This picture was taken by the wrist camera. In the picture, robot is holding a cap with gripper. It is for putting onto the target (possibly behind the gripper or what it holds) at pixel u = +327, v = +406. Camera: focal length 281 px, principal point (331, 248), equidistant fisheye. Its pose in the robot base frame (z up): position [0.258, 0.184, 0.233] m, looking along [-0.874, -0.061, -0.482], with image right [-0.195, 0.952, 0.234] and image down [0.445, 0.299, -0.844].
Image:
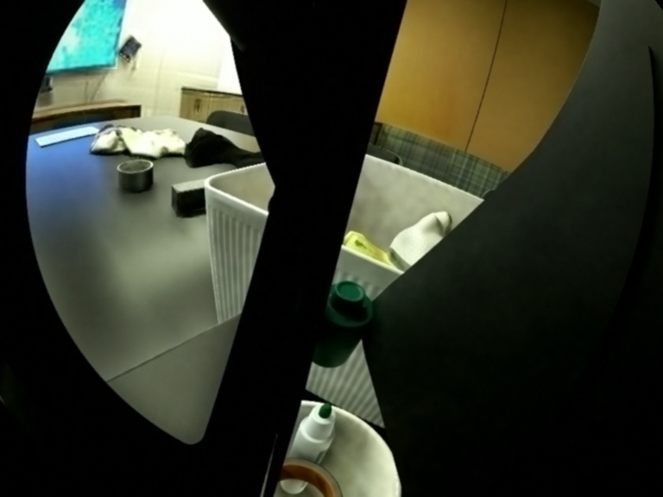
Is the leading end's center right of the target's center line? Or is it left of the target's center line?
left
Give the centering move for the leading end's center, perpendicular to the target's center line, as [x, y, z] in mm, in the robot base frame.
[5.4, 8.6, 0.0]
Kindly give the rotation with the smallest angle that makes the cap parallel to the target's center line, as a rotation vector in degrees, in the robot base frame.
[0, -3, 0]
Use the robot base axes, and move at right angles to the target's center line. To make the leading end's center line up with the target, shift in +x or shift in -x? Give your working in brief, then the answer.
Move right ≈ 9.2 mm, along [0.12, 0.99, 0.00]
Move away from the camera ≈ -4.4 mm, along [-0.99, 0.12, 0.00]
x: 9.2 × 0.12 + -4.4 × -0.99 = 5.5 mm
Answer: +x
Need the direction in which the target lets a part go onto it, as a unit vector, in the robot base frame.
[0.00, 0.00, -1.00]
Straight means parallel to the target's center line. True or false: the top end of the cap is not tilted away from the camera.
True
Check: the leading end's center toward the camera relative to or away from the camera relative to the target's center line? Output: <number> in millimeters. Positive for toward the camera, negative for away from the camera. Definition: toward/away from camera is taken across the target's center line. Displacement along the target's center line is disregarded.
-4.4
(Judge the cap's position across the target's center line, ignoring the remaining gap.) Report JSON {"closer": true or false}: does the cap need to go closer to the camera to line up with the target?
{"closer": true}
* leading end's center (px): (326, 349)
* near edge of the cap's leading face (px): (318, 366)
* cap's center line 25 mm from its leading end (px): (345, 301)
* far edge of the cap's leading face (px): (334, 333)
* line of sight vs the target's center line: 31°
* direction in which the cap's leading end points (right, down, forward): [-0.23, 0.82, 0.53]
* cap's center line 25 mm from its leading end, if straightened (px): (345, 298)
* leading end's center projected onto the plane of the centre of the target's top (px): (311, 390)
